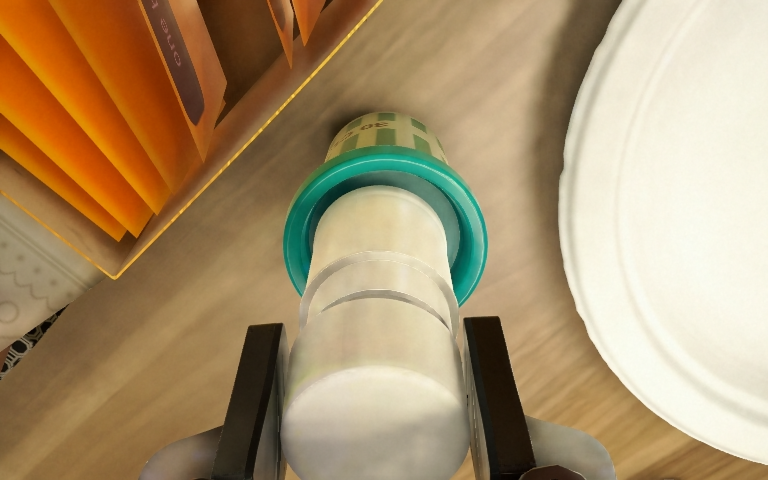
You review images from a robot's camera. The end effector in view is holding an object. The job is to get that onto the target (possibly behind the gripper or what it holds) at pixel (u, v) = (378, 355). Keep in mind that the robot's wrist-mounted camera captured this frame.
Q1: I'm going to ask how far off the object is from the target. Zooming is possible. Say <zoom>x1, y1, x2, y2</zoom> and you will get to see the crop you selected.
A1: <zoom>250, 180, 520, 450</zoom>
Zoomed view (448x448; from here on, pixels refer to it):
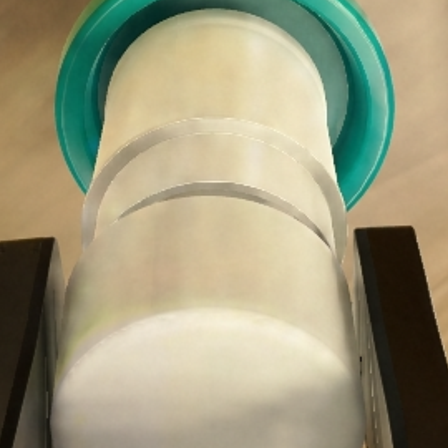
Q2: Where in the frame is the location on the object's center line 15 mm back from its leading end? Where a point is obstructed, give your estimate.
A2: (207, 405)
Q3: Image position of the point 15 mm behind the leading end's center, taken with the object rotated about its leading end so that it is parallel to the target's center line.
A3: (204, 397)
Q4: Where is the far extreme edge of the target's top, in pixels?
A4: (208, 393)
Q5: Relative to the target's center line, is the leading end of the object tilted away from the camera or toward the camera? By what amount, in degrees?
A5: toward, 4°
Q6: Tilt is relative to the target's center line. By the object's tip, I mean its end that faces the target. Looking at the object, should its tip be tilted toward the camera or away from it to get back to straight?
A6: away
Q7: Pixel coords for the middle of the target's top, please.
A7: (212, 291)
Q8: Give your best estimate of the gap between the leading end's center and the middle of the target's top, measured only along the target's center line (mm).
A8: 3.9 mm
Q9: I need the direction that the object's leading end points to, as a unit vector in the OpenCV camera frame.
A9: [-0.01, -0.51, 0.86]
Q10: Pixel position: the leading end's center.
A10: (207, 312)
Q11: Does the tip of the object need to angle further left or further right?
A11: Further right
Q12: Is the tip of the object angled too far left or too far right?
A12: Too far left
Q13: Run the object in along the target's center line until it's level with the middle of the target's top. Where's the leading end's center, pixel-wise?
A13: (208, 292)
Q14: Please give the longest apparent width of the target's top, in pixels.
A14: 254 px
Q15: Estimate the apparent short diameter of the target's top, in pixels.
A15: 211 px
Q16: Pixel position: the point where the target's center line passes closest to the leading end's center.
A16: (212, 311)
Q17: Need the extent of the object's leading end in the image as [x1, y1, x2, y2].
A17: [64, 194, 350, 417]
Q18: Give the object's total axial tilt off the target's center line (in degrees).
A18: 4°
